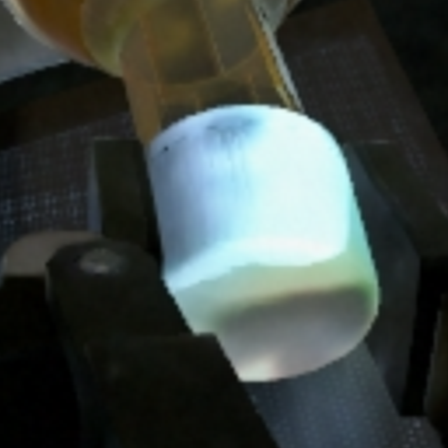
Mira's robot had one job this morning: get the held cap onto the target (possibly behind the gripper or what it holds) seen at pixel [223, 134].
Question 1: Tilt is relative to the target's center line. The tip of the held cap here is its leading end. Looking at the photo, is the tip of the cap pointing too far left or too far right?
It's pointing too far right.

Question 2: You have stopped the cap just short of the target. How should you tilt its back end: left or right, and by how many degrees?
Right, 6°
